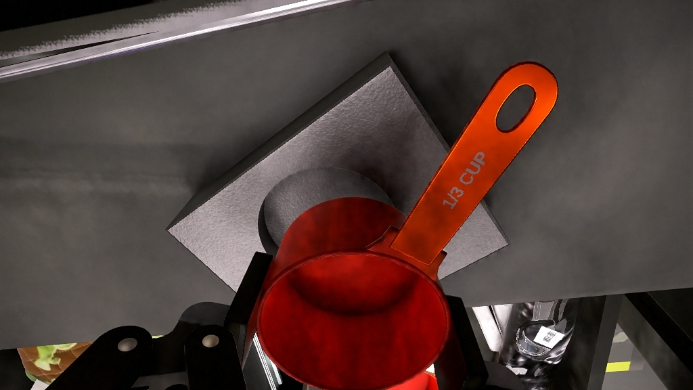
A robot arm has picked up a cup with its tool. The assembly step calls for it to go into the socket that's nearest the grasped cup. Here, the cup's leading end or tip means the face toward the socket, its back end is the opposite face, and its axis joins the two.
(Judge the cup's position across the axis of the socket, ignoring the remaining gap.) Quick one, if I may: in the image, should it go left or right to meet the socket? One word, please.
left

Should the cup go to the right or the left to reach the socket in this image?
The left

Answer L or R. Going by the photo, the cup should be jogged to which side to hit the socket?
L

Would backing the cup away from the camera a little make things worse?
Yes
